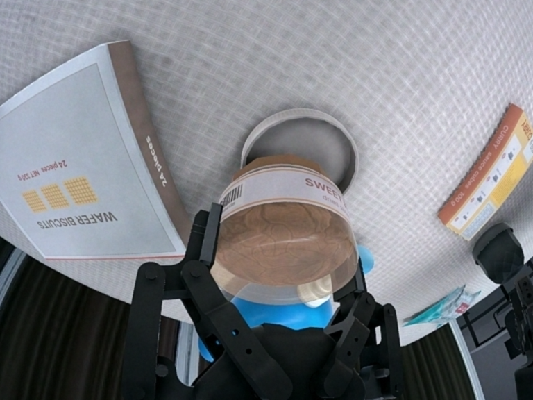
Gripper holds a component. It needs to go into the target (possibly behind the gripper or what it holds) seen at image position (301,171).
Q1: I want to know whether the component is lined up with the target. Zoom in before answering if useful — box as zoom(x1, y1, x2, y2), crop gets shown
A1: zoom(120, 50, 400, 330)
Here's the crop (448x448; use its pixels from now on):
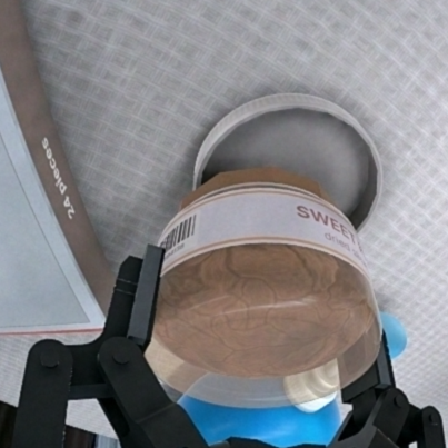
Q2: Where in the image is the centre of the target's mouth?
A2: (291,194)
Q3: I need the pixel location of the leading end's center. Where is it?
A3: (257,239)
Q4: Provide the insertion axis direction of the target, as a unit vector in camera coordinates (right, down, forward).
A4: [-0.04, -0.62, 0.78]
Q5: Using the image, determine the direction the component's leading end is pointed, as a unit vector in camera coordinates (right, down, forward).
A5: [0.01, -0.69, 0.72]
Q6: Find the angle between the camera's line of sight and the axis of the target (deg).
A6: 34
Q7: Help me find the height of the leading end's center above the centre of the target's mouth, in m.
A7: 0.0056
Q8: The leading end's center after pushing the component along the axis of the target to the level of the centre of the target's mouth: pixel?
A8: (256,231)
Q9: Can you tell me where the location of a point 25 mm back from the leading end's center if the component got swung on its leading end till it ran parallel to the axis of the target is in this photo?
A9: (263,279)
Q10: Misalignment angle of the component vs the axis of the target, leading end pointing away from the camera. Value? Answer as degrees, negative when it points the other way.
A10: -5
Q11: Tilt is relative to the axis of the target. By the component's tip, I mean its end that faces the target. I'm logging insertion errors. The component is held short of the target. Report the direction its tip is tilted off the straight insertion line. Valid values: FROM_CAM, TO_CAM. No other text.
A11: TO_CAM
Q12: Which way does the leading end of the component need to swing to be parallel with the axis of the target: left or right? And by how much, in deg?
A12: 4° left
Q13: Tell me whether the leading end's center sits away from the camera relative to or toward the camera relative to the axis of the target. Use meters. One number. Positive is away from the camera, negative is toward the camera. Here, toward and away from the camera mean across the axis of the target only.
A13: 0.0152
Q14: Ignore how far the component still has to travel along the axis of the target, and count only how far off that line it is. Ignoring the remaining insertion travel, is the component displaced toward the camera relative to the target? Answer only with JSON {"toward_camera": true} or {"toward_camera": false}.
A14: {"toward_camera": false}
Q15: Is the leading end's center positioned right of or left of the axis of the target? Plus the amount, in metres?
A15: 0.0183 m left
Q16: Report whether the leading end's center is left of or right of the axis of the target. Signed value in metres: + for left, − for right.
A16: 0.0183
